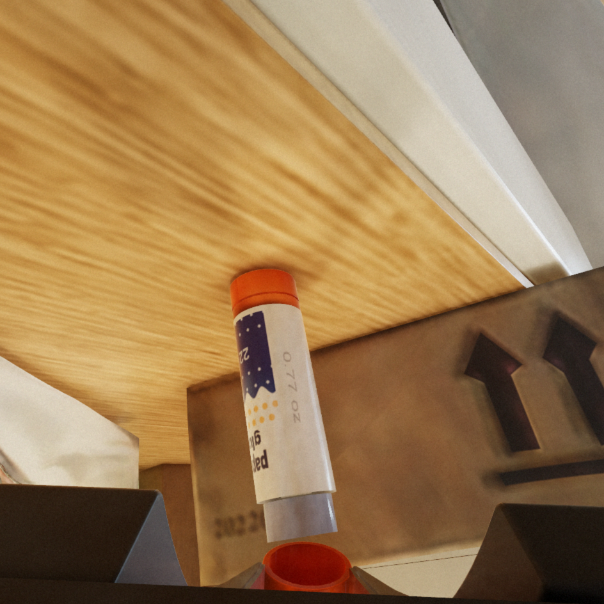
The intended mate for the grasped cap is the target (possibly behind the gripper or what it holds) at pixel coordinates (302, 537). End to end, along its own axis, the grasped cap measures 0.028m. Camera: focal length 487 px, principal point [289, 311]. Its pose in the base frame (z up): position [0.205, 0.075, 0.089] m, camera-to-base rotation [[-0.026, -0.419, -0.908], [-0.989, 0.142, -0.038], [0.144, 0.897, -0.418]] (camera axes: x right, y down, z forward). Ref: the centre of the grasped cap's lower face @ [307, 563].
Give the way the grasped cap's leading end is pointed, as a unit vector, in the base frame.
[0.44, -0.19, -0.88]

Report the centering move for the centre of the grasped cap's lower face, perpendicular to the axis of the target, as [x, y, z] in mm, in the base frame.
[-0.3, 0.2, 0.0]

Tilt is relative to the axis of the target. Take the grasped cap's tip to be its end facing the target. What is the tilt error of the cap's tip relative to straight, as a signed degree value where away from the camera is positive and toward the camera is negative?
-27°

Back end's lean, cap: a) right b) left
b

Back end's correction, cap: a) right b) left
a
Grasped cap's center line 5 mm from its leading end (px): [306, 579]
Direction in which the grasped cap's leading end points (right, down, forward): [0.05, -1.00, -0.02]
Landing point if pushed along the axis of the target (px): [303, 536]
